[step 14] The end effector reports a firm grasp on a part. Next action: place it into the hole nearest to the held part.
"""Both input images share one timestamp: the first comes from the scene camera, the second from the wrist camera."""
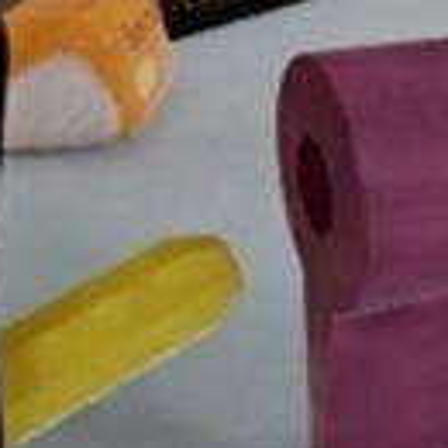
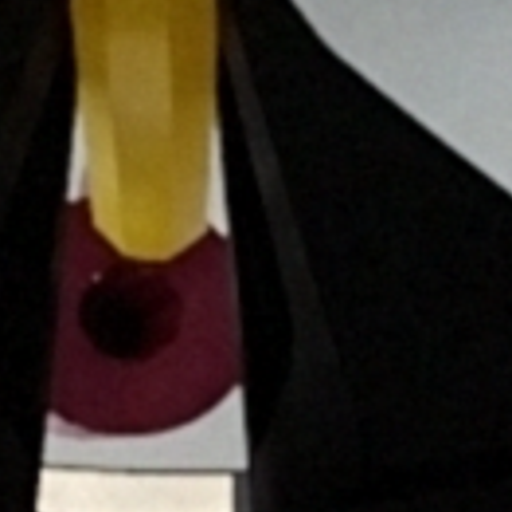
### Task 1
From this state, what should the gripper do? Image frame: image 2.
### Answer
Swing the part's rear end 15° to the right and 14° toward the bottom of the picture, pivoting on its leading end. Shift the part 12.0 mm toward the bottom of the picture. Then slide it straight in.
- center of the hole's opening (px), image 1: (313, 186)
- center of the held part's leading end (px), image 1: (227, 261)
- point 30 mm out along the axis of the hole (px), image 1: (154, 213)
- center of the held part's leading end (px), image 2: (153, 231)
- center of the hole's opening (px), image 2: (131, 311)
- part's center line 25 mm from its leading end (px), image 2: (150, 157)
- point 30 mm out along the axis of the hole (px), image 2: (176, 283)
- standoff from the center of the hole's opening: 17.7 mm
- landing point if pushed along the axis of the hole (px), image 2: (129, 253)
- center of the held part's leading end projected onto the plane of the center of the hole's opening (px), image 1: (317, 245)
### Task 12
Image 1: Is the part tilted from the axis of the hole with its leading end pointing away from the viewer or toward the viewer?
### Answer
away
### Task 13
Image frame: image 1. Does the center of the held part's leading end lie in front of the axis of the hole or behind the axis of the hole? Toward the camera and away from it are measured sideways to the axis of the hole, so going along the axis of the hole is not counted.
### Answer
behind
